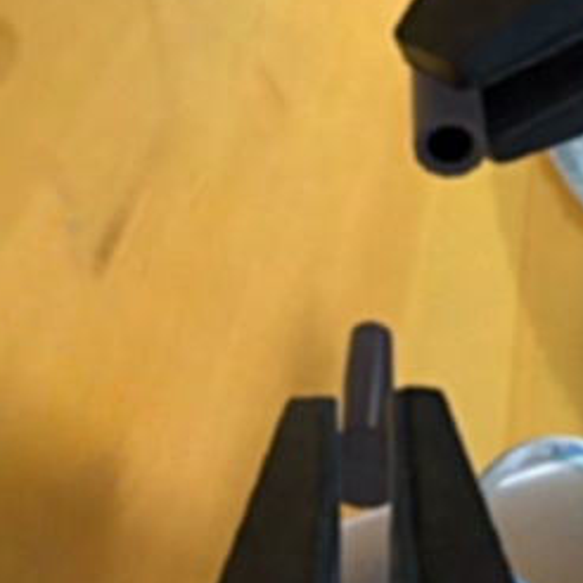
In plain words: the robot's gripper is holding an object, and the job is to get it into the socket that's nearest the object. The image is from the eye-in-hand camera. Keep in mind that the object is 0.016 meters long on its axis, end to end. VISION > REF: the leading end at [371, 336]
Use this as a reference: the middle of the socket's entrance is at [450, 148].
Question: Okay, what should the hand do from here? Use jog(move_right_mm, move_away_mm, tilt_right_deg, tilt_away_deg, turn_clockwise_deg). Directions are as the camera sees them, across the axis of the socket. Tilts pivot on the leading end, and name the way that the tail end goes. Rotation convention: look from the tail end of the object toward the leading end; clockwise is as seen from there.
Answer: jog(8.5, -11.7, 0, -3, 0)
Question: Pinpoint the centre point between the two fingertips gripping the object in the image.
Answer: [363, 431]
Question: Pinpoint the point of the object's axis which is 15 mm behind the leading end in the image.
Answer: [364, 475]
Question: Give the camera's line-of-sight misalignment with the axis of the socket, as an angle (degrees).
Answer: 36.7°
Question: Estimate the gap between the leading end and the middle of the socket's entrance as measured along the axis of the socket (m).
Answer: 0.0159 m
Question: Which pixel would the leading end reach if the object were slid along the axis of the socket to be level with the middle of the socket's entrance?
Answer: [376, 229]
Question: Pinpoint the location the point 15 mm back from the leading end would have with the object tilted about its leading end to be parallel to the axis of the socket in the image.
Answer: [364, 469]
